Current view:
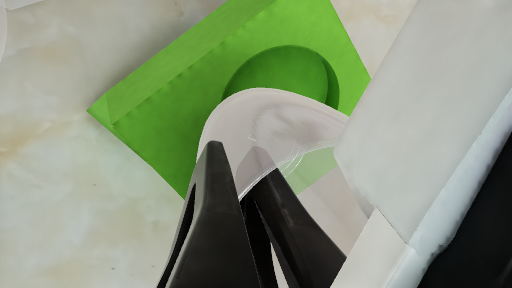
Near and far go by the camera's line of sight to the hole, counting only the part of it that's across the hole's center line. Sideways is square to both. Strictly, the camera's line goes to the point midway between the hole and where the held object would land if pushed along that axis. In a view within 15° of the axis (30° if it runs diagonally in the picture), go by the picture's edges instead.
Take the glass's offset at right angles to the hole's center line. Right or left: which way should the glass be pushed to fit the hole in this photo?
It should be pushed to the right.
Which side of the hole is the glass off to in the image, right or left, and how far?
Left, 18 mm
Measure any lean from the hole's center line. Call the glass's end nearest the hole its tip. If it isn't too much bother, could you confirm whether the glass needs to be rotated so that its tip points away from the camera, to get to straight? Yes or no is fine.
No
